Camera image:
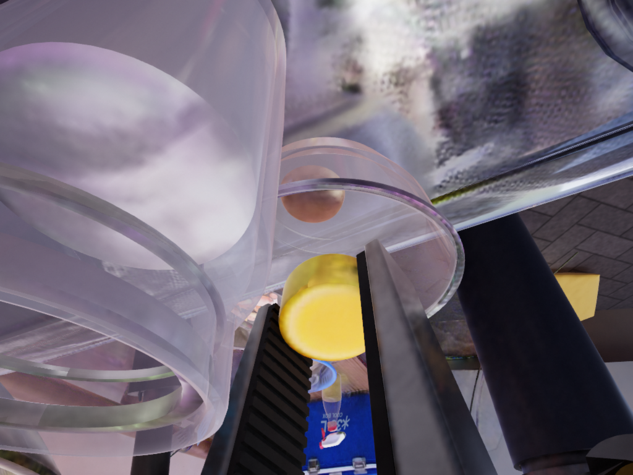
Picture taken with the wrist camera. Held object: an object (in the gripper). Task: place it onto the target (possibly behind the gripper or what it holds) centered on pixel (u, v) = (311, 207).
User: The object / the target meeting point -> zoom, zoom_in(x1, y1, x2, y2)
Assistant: zoom_in(190, 120, 460, 390)
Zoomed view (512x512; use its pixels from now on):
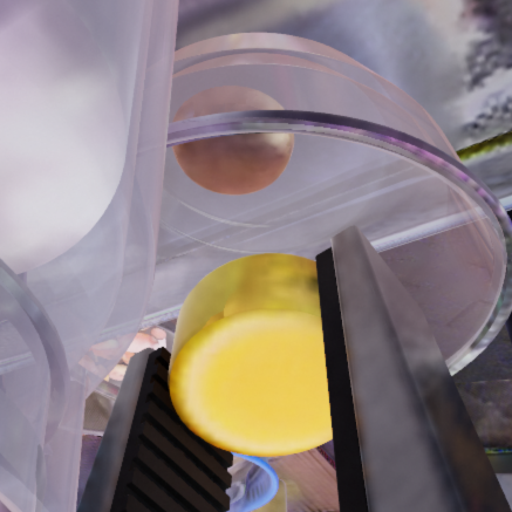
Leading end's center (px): [268, 328]
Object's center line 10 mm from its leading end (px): [271, 371]
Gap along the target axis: 32.1 mm
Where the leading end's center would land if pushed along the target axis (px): [263, 195]
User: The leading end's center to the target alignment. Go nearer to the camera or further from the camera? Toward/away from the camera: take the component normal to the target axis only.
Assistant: Nearer
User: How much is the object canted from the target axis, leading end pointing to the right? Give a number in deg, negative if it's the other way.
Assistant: -1
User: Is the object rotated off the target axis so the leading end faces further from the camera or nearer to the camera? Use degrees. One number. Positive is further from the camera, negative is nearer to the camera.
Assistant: 15
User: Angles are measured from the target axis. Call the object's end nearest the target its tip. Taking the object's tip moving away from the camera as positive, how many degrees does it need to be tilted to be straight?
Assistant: -15°
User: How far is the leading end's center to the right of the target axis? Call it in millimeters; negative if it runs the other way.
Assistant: 6.3
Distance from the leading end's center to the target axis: 10.6 mm
